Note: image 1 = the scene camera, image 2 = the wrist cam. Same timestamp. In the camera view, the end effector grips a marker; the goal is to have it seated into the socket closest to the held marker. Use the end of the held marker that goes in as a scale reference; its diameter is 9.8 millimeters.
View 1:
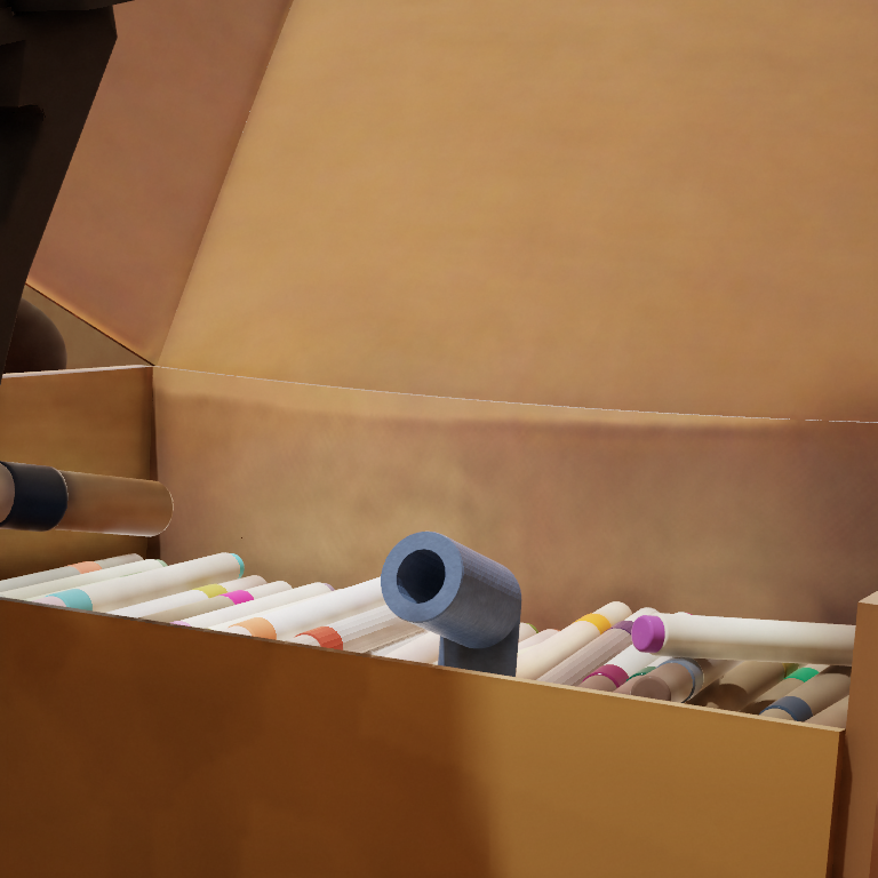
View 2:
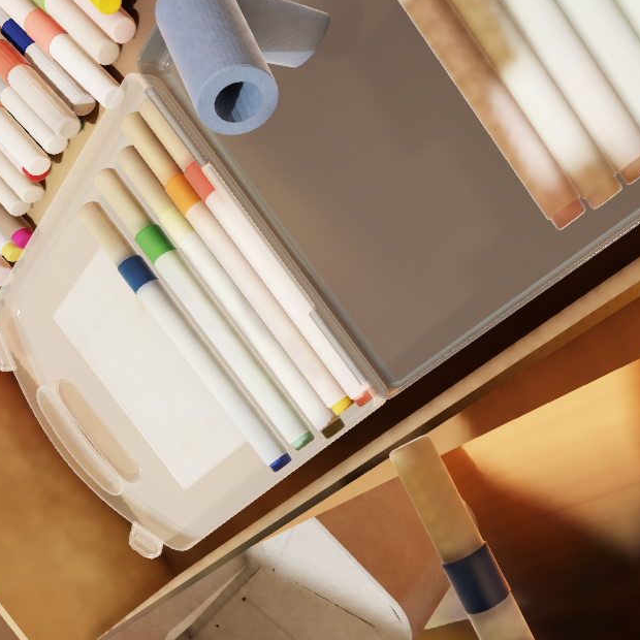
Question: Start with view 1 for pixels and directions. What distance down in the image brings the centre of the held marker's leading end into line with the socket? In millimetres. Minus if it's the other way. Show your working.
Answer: Leading end at [155, 508], socket at [420, 576]
Gap along the axis ≈ 87.1 mm
Pushed straight in, it lands at [395, 612]
Its miss has a component of 43.4 px down in the image
Scale that way ≈ 4.85 px/mm
Offset = 43.4 / 4.85 = 8.9 mm
Answer: -8.9
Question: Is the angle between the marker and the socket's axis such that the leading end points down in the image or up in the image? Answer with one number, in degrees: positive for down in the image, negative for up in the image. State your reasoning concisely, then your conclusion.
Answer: Leading end at [155, 508]
30 mm back along its center line: [28, 497]
If it were straight, that would be at [51, 464]
The difference has a component of 39.7 px down in the image
At about 6.11 px/mm, that's 39.7 / 6.11 = 6.5 mm
Its tail end leans asin(6.5 / 30) = 13° that way, so its leading end points up in the image
Answer: -13
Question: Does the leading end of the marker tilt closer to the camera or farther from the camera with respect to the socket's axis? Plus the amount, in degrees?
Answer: closer, 4 deg
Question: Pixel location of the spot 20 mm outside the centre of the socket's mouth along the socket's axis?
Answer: [373, 554]
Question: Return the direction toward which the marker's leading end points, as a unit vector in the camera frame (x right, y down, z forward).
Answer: [0.59, 0.09, 0.80]
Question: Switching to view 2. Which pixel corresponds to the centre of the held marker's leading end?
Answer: [407, 443]
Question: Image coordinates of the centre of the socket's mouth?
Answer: [238, 102]
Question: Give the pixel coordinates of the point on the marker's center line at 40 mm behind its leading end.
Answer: [492, 609]
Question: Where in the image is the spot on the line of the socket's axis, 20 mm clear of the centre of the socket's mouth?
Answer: [271, 172]
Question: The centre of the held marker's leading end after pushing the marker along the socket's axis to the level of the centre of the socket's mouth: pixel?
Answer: [258, 125]
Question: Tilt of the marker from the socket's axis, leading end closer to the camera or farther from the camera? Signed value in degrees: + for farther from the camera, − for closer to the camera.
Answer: -13
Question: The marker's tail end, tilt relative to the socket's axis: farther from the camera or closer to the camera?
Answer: farther
